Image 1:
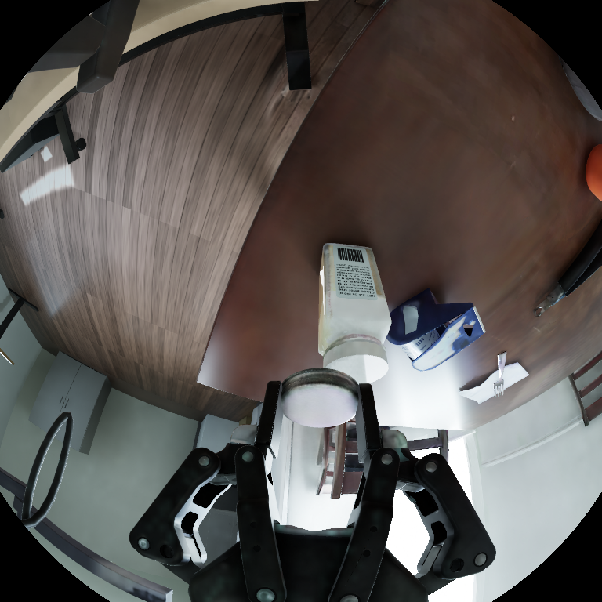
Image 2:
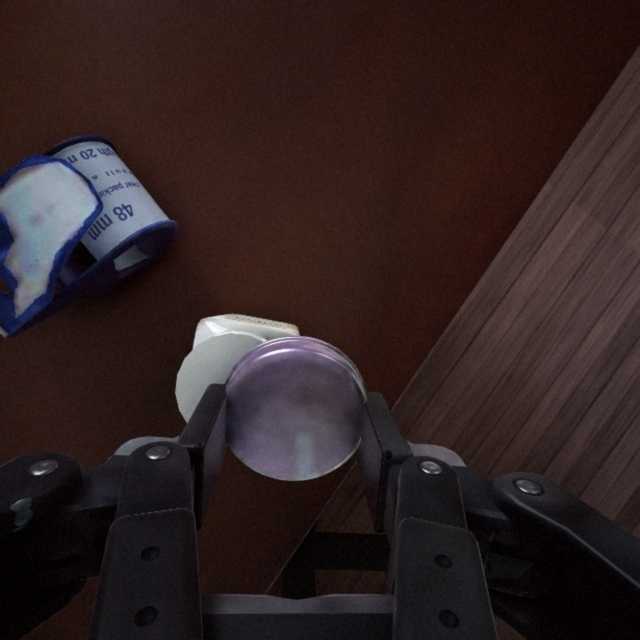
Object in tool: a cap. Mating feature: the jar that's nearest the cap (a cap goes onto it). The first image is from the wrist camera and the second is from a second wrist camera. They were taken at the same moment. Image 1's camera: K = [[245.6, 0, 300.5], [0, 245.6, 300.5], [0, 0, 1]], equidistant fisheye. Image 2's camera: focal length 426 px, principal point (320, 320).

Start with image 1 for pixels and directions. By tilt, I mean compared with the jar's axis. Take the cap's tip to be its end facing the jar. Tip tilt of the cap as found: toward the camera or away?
As found, the tip is tilted 13° away from the camera.

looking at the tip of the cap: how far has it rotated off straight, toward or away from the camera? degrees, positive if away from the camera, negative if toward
+13°

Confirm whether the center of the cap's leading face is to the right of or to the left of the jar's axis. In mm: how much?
21.0 mm left
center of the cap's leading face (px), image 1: (319, 393)
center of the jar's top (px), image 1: (356, 372)
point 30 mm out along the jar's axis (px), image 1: (359, 420)
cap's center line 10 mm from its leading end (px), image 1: (319, 408)
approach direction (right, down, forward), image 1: [0.05, -0.71, 0.70]
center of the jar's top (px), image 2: (233, 389)
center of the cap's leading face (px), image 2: (295, 402)
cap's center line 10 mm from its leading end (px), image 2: (295, 418)
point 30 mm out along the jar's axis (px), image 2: (217, 412)
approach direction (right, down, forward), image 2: [-0.06, -0.04, 1.00]
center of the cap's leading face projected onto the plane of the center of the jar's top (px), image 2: (295, 393)
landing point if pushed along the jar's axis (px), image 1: (320, 372)
